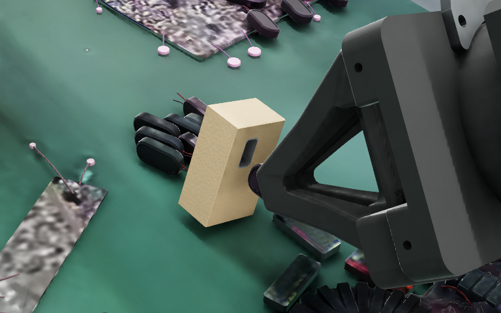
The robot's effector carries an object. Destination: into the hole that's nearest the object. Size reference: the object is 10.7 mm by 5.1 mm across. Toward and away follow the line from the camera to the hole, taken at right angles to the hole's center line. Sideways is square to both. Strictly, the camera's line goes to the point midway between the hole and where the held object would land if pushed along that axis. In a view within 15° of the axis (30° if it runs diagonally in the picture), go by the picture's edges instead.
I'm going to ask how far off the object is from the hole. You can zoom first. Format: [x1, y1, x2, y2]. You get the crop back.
[190, 120, 290, 220]
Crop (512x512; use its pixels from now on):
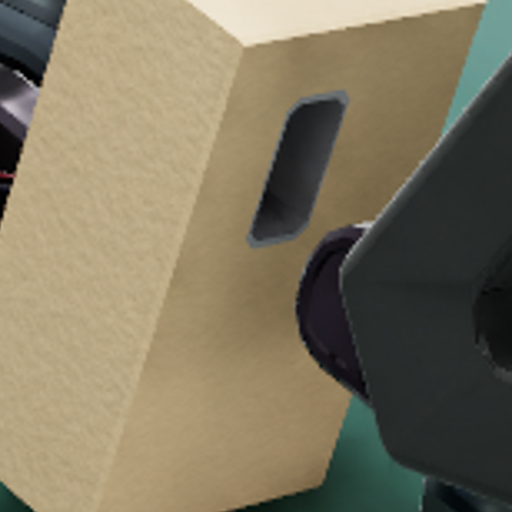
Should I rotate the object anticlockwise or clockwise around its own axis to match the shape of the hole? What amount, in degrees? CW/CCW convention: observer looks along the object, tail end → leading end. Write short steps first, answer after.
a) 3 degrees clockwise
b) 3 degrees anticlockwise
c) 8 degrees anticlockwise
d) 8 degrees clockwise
Across its leading end, its midline runs from (300, 313) to (341, 216)
Matched to the hole, that would run from (305, 312) to (336, 216)
So it's rolled about 8° clockwise
=> c
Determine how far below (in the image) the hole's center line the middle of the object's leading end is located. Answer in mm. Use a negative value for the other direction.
4.2
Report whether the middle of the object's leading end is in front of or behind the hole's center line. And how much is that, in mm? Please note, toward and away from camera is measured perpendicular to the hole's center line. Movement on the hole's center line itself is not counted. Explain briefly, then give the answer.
Leading end at (320, 264), hole at (297, 169)
Gap along the axis ≈ 8.6 mm
Pushed straight in, it lands at (240, 200)
Its miss has a component of 25.8 px toward the viewer
Scale that way ≈ 7.86 px/mm
Offset = 25.8 / 7.86 = 3.3 mm
=> In front, 3.3 mm
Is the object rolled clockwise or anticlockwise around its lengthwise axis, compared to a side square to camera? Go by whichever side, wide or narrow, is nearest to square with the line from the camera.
Anticlockwise
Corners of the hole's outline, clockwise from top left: (291, 106), (348, 95), (303, 231), (247, 243)
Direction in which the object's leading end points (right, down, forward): [-0.66, -0.51, 0.55]
